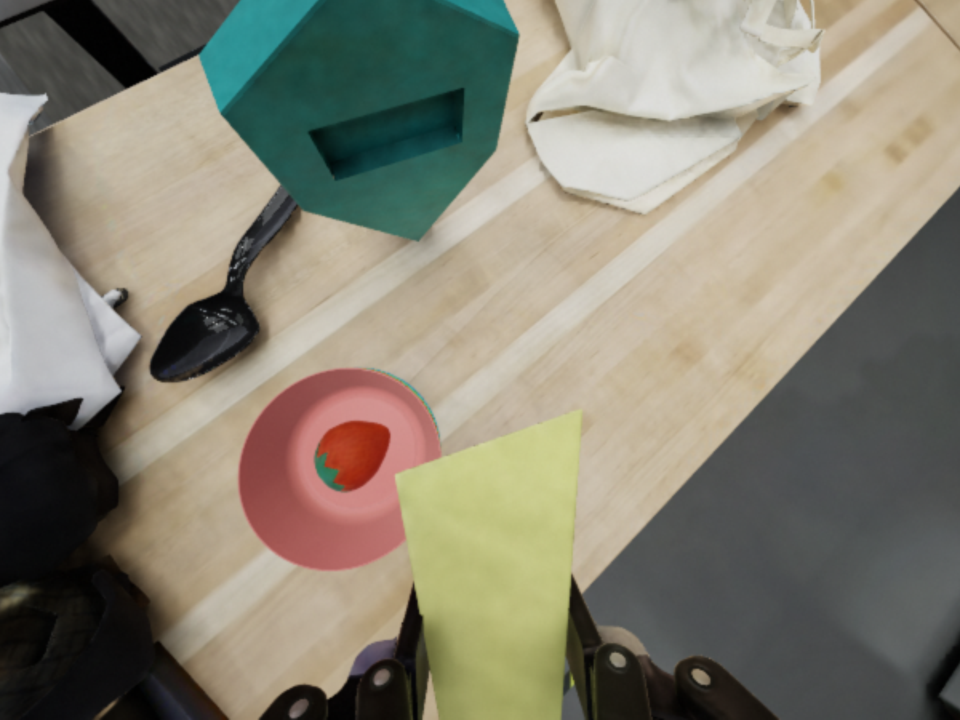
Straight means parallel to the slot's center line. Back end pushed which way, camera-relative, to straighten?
Away from the camera.
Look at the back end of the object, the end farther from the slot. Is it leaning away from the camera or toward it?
Toward it
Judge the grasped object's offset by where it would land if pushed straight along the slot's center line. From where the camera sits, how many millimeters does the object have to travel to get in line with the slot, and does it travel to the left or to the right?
13.7 mm, to the right
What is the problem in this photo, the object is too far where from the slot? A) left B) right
A
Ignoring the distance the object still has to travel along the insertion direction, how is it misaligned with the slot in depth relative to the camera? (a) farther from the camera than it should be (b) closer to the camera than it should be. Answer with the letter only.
b
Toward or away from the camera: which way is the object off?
Toward the camera
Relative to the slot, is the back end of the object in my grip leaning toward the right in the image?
No
